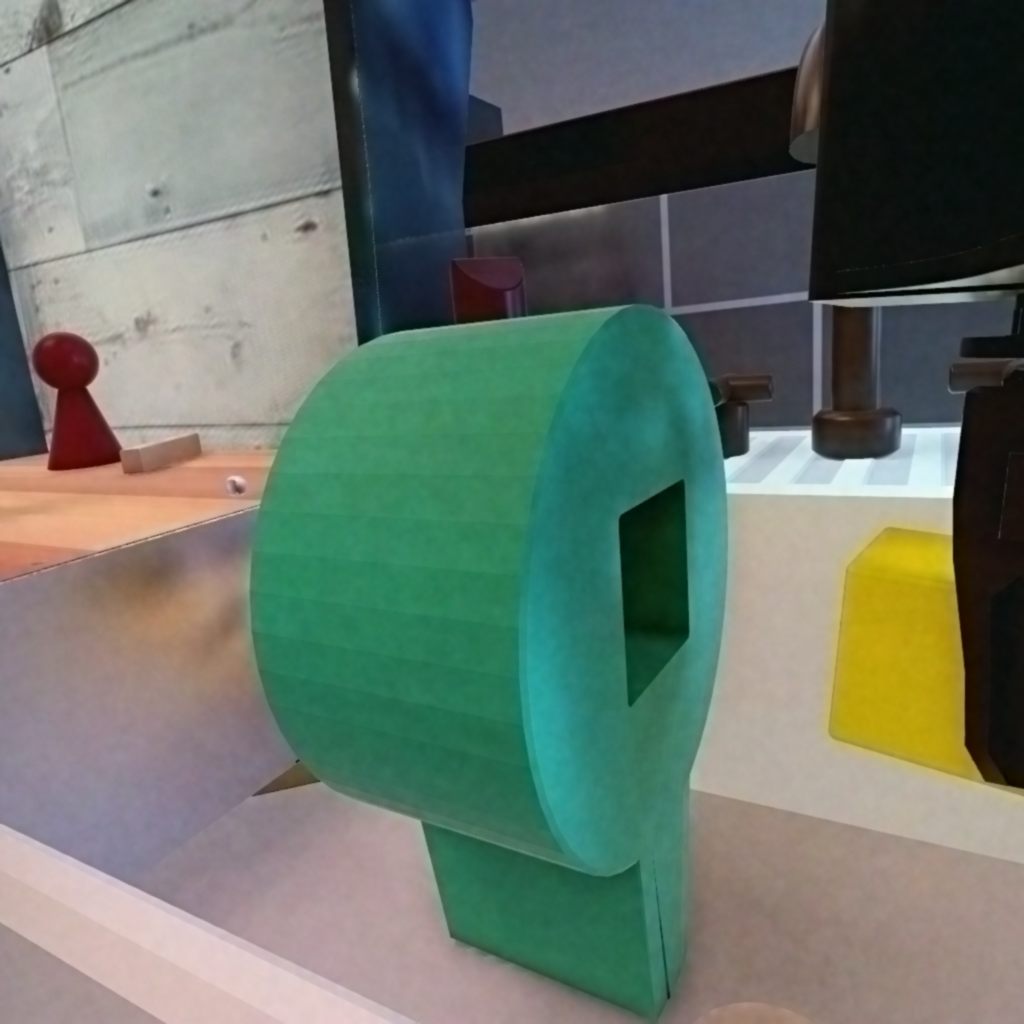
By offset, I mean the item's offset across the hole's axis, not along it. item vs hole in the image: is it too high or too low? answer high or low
low

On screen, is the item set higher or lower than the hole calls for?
lower

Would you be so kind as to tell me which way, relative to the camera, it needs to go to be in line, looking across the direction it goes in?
Toward the camera

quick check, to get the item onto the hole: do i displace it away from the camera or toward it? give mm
toward the camera, 1 mm

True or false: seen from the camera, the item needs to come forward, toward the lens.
True

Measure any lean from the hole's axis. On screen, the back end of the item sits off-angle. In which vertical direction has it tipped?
Down

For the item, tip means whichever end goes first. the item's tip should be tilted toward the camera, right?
yes

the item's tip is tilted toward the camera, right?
no
